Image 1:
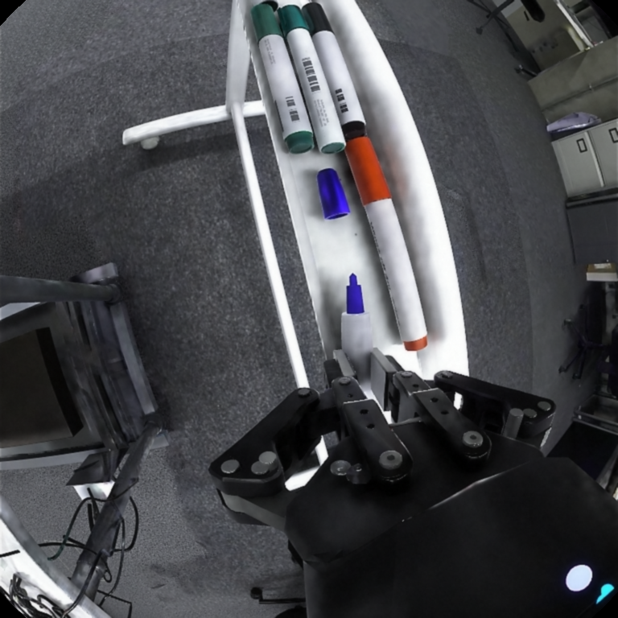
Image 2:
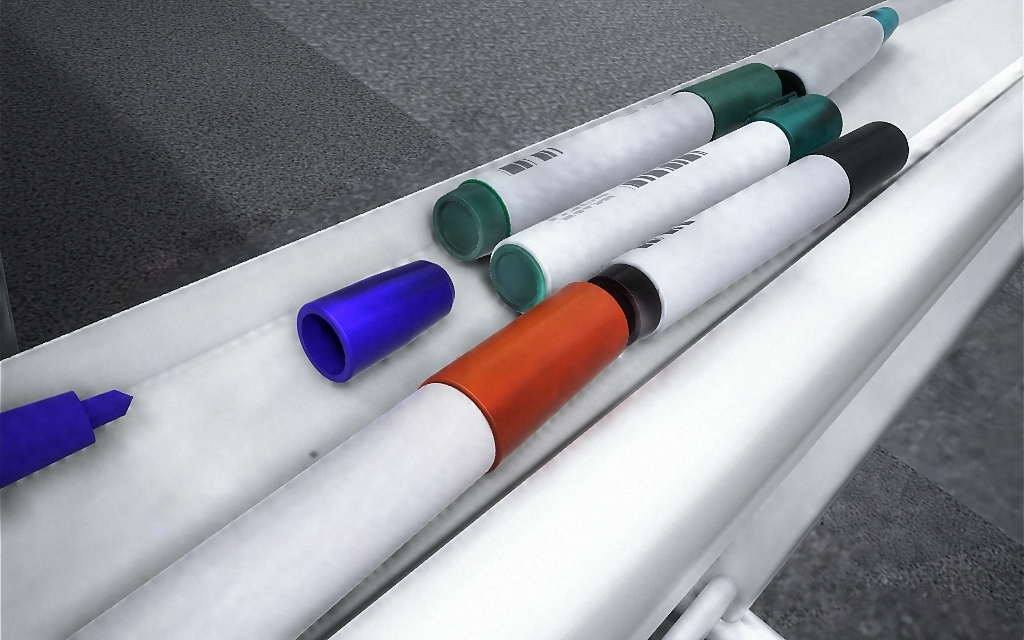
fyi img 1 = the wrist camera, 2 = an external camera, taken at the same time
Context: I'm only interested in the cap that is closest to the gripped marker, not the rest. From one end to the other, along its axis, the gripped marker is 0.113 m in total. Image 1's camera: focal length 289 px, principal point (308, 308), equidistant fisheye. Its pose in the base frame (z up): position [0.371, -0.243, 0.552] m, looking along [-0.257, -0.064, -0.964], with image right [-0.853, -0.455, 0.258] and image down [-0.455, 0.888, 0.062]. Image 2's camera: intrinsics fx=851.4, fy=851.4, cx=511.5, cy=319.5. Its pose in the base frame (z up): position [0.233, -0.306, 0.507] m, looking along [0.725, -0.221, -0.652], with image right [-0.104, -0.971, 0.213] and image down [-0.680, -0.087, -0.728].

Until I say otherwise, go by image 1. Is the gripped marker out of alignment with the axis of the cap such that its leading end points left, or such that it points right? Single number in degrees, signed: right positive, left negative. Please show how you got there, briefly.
Leading end at (352, 272)
50 mm back along its center line: (358, 360)
If it were straight, that would be at (371, 358)
The difference has a component of 13.0 px left
At about 1.73 px/mm, that's 13.0 / 1.73 = 7.5 mm
Its back end leans asin(7.5 / 50) = 9° that way, so its leading end points right
So: +9

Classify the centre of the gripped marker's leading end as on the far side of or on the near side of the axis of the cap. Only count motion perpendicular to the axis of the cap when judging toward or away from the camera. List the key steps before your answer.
Image 1: leading end at (352, 272), cap at (337, 216)
Image 2: leading end at (133, 396), cap at (322, 344)
Let g be the gap along the axis, d the offset away from image 1's camera, and s the offset to the right in image 1
s ≈ 0.6 mm
In image 1 it looks 31.6 mm out along the axis: 0.99 g + 0.16 d = 31.6
In image 2 it looks -5.9 mm across the axis (down is positive): 0.87 d + 0.5 s = -5.9
Solving: g = 33.1 mm, d = -7.1 mm
So: near side

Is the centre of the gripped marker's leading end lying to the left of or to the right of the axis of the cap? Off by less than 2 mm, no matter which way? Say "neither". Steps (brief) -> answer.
Leading end at (352, 272), cap at (337, 216)
Gap along the axis ≈ 33.3 mm
Pushed straight in, it lands at (338, 214)
Its miss has a component of 1.1 px right
Scale that way ≈ 1.78 px/mm
Offset = 1.1 / 1.78 = 0.6 mm
So: neither
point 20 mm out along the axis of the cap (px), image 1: (346, 249)
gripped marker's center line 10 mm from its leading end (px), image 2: (61, 425)
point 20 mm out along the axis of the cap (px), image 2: (223, 396)
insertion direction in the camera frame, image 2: [0.65, -0.39, 0.65]
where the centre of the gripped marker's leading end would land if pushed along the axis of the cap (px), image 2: (317, 308)

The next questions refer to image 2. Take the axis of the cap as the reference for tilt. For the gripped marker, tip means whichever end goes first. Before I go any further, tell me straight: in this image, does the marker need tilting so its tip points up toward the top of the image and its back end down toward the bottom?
Yes

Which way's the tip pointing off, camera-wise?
Toward the camera.

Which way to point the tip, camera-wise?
Away from the camera.

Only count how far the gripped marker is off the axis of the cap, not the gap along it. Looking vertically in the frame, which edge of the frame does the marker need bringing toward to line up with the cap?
The bottom edge

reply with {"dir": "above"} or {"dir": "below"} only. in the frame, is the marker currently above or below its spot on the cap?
{"dir": "above"}
